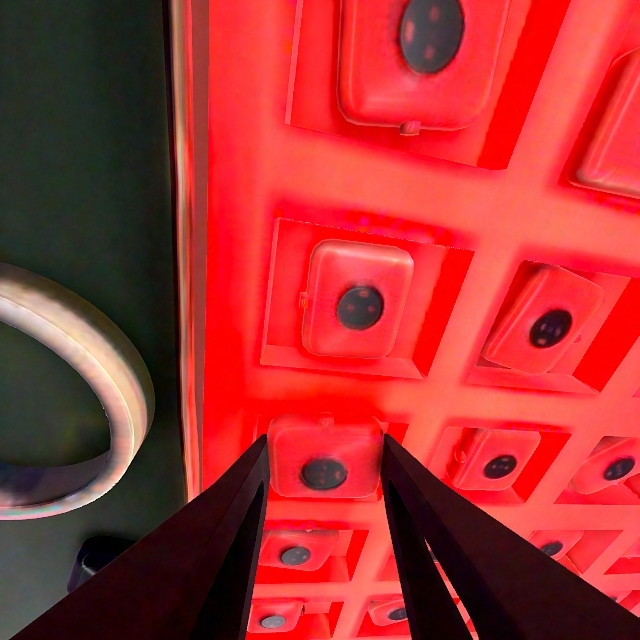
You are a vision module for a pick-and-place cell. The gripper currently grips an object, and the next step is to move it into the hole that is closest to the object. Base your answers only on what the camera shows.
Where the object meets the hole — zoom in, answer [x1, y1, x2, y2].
[150, 250, 460, 560]
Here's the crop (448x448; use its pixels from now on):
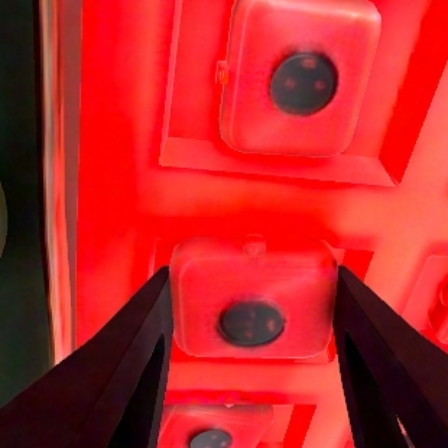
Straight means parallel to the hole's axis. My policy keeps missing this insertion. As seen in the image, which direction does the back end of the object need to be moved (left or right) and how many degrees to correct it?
Right, 5 degrees
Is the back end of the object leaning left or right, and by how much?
Left, 5°
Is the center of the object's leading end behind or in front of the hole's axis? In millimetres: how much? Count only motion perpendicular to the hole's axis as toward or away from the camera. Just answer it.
in front, 14.1 mm
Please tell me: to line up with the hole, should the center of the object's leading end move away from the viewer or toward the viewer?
away
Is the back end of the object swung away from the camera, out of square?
No
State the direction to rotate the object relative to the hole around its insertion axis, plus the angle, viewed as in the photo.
clockwise, 9°
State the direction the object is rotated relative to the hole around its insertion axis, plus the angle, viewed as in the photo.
counterclockwise, 9°
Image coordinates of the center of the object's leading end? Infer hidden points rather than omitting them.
(252, 286)
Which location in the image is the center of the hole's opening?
(252, 307)
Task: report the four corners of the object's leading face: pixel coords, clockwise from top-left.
(170, 232), (336, 234), (325, 333), (178, 332)
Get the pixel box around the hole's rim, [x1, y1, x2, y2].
[138, 236, 375, 363]
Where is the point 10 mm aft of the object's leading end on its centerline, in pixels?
(253, 319)
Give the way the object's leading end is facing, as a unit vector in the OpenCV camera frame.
[0.00, -0.37, 0.93]
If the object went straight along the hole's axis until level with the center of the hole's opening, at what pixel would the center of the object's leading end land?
(250, 271)
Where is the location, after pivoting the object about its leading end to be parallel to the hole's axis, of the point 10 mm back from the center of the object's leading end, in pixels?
(257, 320)
